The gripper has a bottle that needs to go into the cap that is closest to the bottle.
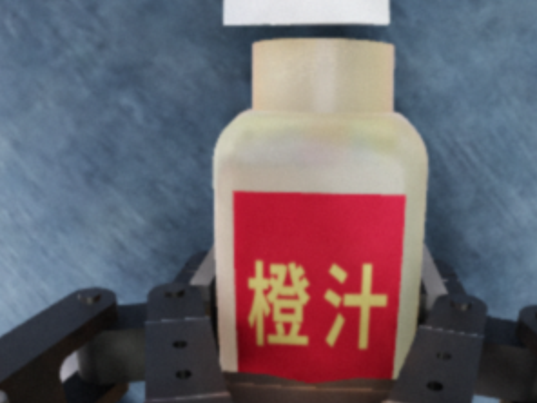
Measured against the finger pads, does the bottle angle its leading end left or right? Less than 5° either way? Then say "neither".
neither
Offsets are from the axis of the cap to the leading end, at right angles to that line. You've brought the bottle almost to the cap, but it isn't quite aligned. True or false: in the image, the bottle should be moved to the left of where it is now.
True
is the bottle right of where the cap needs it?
yes
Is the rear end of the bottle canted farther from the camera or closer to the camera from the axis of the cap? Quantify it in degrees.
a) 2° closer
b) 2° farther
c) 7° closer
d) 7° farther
c
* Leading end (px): (323, 45)
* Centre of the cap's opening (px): (306, 23)
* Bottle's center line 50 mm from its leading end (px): (320, 241)
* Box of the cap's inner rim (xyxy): [232, 22, 380, 25]
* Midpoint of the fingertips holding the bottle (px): (320, 276)
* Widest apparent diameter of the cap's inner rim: 148 px
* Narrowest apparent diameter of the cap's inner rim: 2 px
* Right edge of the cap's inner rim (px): (380, 24)
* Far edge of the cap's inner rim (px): (307, 24)
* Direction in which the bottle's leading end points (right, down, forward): [0.01, -0.98, -0.18]
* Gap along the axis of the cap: 5.4 mm
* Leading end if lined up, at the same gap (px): (306, 45)
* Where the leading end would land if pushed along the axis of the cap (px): (323, 23)
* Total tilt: 7°
